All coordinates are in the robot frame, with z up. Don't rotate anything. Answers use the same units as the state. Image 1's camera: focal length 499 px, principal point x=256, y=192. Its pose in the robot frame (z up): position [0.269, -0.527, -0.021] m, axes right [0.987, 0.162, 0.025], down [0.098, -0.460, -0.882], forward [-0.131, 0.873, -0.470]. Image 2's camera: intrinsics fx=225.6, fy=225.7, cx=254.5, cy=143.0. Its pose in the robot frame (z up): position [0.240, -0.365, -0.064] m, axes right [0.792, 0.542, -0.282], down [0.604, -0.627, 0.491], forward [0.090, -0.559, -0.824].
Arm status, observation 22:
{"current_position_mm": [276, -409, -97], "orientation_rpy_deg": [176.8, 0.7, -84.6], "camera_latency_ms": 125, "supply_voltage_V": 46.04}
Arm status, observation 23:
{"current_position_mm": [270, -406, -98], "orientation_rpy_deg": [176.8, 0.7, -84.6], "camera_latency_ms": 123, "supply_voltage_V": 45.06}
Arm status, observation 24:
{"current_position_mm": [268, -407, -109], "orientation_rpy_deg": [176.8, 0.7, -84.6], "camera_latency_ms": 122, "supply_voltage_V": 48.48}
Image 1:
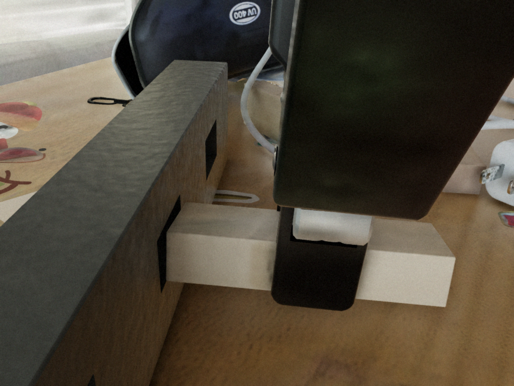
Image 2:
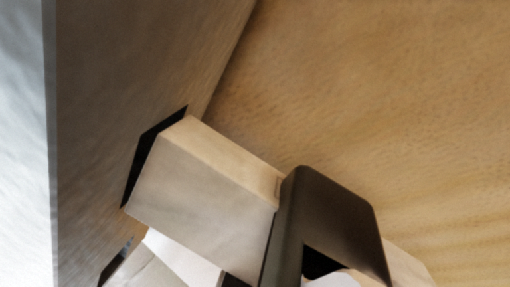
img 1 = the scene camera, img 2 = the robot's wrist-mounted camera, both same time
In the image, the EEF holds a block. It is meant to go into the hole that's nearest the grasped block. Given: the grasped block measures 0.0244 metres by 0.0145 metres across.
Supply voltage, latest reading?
48.48 V
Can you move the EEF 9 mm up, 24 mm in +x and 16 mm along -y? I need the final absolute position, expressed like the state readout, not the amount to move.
[292, -423, -100]
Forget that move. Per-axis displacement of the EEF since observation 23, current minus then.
[-2, -1, -11]
